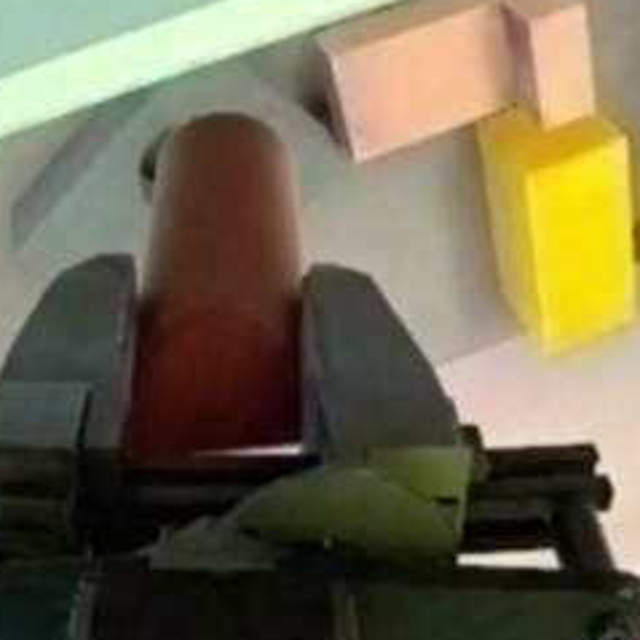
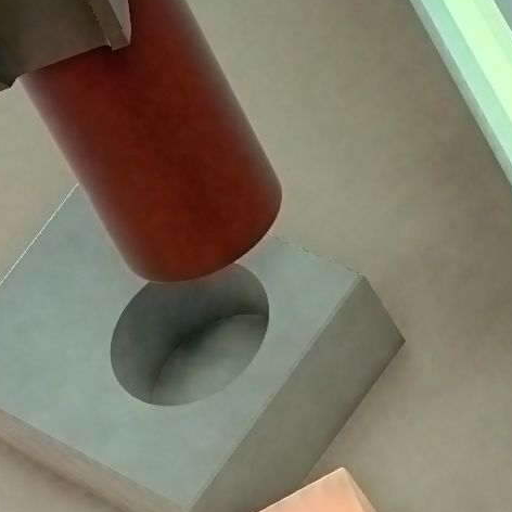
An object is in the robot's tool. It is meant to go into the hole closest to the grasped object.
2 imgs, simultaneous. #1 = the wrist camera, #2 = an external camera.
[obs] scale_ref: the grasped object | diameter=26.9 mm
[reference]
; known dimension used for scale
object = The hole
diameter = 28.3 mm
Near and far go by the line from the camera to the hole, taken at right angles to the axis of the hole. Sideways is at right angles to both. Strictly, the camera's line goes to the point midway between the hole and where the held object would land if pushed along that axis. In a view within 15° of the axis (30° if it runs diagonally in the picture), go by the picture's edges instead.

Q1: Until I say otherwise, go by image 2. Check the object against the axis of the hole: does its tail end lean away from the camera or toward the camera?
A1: Away

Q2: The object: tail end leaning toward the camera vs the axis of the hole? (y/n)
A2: No

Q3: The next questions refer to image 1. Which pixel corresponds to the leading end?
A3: [225, 172]

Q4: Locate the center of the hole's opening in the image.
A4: [201, 172]

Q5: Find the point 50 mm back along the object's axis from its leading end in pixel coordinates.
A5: [222, 331]

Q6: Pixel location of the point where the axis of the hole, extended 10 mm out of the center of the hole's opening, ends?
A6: [210, 194]

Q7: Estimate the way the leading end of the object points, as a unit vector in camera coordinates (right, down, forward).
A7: [0.00, -0.50, 0.87]

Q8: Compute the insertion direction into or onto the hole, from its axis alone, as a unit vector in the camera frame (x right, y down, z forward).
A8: [-0.22, -0.49, 0.85]

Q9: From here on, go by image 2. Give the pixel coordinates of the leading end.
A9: [203, 223]

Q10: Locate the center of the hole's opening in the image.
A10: [188, 331]

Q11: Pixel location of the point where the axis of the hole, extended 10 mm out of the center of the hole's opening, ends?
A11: [163, 297]

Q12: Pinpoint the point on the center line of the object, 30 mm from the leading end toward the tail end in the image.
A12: [121, 75]

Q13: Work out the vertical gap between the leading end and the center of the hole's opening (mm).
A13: 24.4 mm

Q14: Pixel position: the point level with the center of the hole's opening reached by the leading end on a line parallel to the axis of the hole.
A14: [263, 309]

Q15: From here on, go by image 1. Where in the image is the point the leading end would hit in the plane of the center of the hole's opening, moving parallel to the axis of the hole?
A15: [201, 118]

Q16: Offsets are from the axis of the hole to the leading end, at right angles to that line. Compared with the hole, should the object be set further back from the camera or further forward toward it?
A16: Further back
